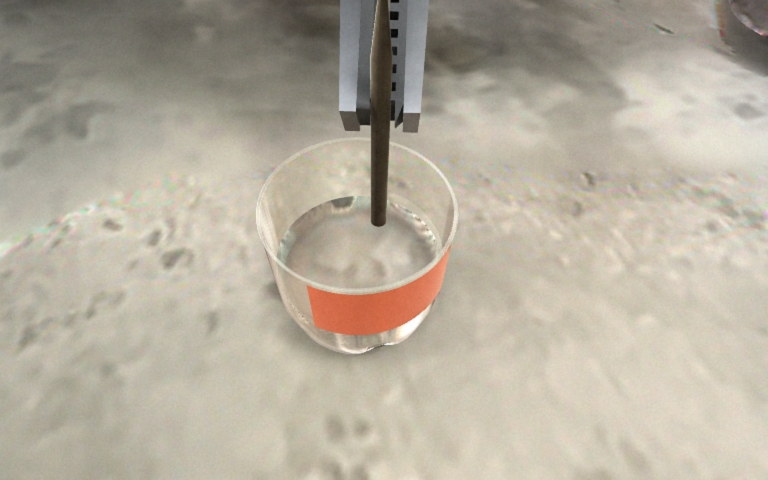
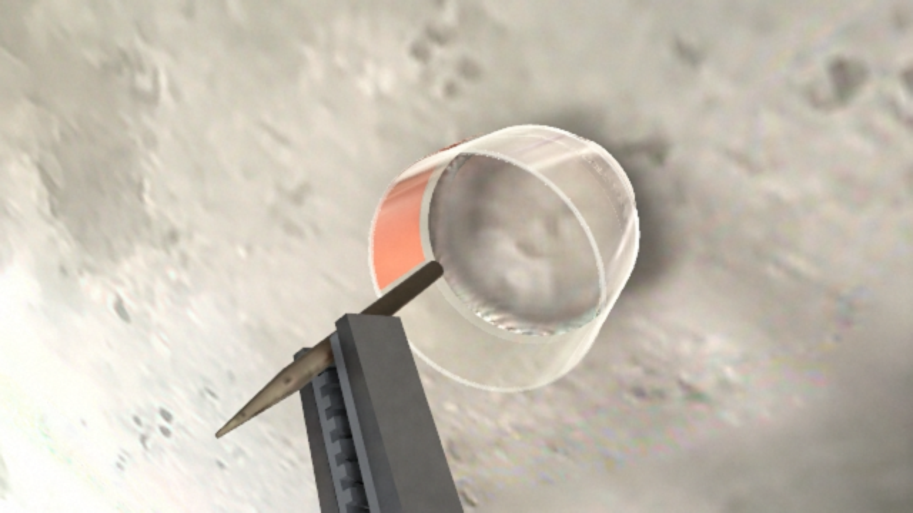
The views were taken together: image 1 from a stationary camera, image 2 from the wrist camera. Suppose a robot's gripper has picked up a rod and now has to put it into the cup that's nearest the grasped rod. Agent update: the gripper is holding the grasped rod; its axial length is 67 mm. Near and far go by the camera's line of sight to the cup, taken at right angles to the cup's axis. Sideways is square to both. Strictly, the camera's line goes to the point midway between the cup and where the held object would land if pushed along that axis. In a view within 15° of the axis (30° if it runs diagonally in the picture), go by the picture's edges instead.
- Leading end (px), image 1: (378, 221)
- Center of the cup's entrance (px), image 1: (357, 204)
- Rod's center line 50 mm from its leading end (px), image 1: (381, 61)
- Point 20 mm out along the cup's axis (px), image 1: (356, 154)
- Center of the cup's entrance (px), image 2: (476, 278)
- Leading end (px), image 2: (435, 269)
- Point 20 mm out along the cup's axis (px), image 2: (433, 314)
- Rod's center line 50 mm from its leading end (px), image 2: (294, 376)
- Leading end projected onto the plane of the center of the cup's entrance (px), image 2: (438, 266)
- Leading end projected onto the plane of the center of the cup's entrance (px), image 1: (378, 224)
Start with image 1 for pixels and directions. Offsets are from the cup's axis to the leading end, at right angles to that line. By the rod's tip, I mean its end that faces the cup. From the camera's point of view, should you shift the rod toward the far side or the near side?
The far side
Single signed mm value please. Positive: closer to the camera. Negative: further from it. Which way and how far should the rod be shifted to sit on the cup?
-8
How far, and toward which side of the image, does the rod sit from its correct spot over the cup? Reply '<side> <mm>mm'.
right 6mm
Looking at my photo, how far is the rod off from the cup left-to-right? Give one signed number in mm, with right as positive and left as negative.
+6 mm
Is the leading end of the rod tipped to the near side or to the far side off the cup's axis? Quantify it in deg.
Near side, 1 deg
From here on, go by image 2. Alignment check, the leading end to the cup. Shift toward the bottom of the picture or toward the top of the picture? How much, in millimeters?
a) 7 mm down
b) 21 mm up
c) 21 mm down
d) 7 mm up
a
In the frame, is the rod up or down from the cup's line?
It's up from the line in the frame.
